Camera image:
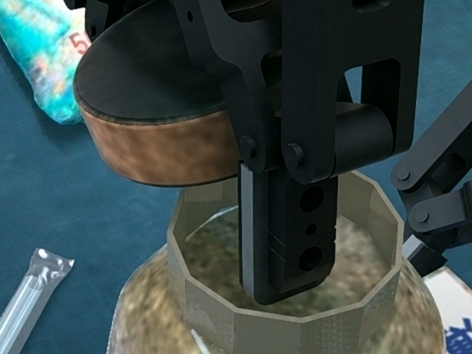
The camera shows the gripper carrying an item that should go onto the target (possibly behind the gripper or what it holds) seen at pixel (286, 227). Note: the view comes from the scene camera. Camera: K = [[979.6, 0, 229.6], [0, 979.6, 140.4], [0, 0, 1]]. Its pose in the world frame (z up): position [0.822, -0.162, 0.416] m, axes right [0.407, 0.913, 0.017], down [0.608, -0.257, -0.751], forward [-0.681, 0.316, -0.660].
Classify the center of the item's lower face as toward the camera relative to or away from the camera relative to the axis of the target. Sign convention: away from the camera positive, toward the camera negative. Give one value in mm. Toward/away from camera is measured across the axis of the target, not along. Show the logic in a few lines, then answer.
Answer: Bottom at (217, 107), target at (286, 227)
Gap along the axis ≈ 13.7 mm
Pushed straight on, it lands at (217, 146)
Its miss has a component of 77.3 px away from the camera
Scale that way ≈ 2.69 px/mm
Offset = 77.3 / 2.69 = 28.7 mm
=> 28.7
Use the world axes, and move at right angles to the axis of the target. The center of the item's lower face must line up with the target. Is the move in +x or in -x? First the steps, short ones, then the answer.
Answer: Move right ≈ 18.8 mm, along [0.45, 0.89, 0.00]
Move away from the camera ≈ -28.8 mm, along [-0.89, 0.45, 0.00]
x: 18.8 × 0.45 + -28.8 × -0.89 = 34.1 mm
=> +x
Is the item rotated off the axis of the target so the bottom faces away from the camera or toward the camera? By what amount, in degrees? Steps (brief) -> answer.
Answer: Bottom at (217, 107)
10 mm back along its center line: (206, 76)
If it were straight, that would be at (218, 77)
The difference has a component of 1.9 px away from the camera
At about 2.41 px/mm, that's 1.9 / 2.41 = 0.8 mm
Its top leans asin(0.8 / 10) = 5° that way, so its bottom points toward the camera
=> Toward, 5°
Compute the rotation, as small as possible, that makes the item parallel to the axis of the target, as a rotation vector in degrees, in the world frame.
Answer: [-13, 12, 0]
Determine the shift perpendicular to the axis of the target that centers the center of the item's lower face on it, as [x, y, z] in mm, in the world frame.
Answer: [34.2, 3.9, 0.0]
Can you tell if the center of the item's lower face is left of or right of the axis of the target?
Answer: Left
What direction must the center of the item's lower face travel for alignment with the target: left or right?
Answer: Right
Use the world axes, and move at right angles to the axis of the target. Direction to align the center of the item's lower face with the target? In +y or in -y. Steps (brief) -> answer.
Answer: Move right ≈ 18.8 mm, along [0.45, 0.89, 0.00]
Move away from the camera ≈ -28.8 mm, along [-0.89, 0.45, 0.00]
y: 18.8 × 0.89 + -28.8 × 0.45 = 3.8 mm
=> +y
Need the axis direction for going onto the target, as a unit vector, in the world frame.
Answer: [0.00, 0.00, -1.00]
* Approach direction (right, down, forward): [-0.02, 0.75, 0.66]
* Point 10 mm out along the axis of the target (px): (289, 198)
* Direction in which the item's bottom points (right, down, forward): [0.27, 0.78, 0.56]
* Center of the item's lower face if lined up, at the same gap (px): (290, 187)
